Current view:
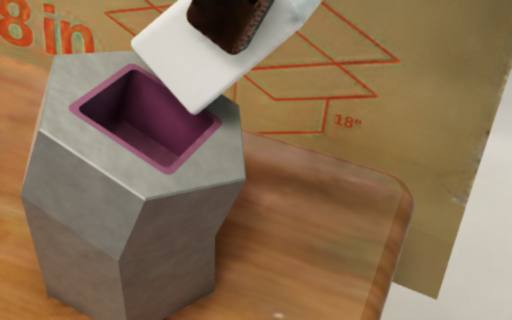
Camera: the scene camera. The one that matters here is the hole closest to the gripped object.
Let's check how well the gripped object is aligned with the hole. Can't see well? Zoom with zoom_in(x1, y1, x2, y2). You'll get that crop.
zoom_in(70, 0, 360, 290)
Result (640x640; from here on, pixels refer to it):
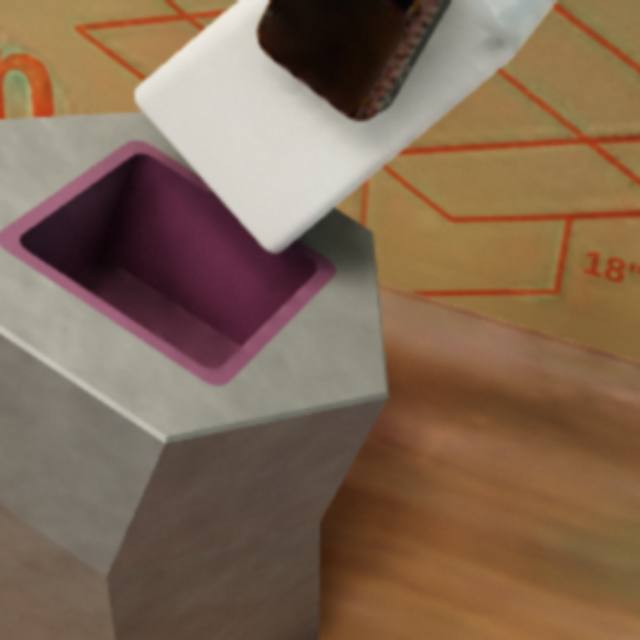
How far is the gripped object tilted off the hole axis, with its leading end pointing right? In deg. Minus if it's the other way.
-22
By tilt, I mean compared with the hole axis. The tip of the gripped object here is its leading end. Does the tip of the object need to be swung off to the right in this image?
Yes.
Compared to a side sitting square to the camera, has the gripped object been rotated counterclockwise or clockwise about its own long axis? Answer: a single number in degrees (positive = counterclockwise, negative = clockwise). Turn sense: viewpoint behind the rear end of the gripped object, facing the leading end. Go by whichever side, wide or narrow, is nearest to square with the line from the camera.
4
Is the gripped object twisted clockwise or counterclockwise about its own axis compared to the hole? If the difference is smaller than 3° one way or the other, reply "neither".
Counterclockwise
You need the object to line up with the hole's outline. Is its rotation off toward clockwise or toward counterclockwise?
It's off toward counterclockwise.
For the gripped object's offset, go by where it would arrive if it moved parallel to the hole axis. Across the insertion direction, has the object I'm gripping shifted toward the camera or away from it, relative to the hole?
It has shifted away from the camera.
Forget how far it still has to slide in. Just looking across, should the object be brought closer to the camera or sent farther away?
closer
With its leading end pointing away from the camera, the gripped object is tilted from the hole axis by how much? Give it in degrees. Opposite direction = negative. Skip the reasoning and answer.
10
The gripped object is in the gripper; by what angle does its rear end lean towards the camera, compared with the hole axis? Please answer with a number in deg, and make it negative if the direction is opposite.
10
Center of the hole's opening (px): (175, 254)
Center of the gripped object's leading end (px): (247, 132)
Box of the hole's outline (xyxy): [12, 149, 322, 373]
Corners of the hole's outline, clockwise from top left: (12, 241), (141, 149), (322, 266), (214, 373)
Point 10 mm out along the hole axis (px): (194, 207)
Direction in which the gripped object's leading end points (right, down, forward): [-0.67, 0.40, 0.63]
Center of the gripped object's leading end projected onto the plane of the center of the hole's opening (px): (228, 179)
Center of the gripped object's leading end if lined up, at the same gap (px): (195, 205)
